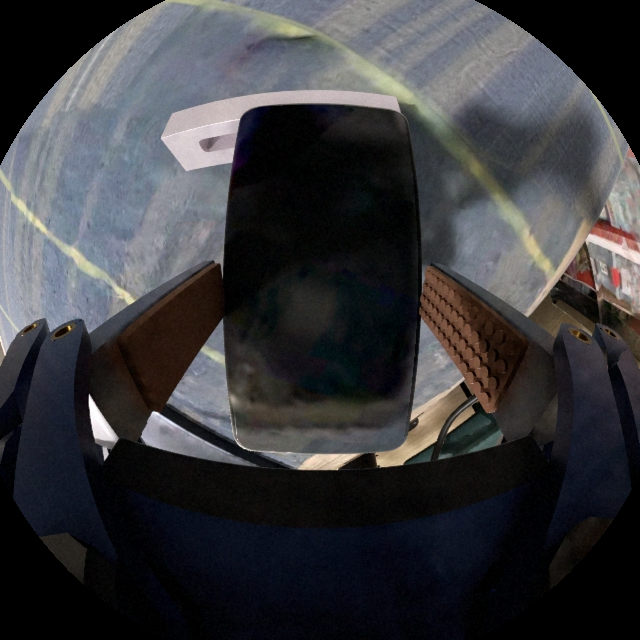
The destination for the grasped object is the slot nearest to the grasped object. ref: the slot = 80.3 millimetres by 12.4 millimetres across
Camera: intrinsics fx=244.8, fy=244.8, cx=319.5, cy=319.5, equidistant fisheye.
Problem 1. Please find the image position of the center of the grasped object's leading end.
[324, 107]
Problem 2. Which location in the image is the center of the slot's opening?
[266, 136]
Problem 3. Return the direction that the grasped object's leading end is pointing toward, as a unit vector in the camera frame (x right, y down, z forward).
[0.01, -1.00, -0.10]
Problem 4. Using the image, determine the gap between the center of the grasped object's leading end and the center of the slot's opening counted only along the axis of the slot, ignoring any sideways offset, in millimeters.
3.1
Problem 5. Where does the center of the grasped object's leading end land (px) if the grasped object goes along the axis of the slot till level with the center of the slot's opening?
[324, 103]
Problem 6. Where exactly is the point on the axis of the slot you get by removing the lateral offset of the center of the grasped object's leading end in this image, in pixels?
[266, 140]
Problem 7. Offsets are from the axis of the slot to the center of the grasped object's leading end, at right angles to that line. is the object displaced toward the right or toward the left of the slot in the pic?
toward the right
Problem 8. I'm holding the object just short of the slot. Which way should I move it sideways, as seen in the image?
Left.
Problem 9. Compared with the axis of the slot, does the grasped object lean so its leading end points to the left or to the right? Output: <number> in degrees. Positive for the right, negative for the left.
-1
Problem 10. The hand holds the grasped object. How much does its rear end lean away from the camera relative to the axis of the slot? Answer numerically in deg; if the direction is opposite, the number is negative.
9
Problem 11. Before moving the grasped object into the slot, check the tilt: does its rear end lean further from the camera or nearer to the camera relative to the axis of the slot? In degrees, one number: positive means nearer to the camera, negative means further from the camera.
-9
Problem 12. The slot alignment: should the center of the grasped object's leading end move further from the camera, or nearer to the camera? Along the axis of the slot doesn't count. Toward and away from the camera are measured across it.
Further
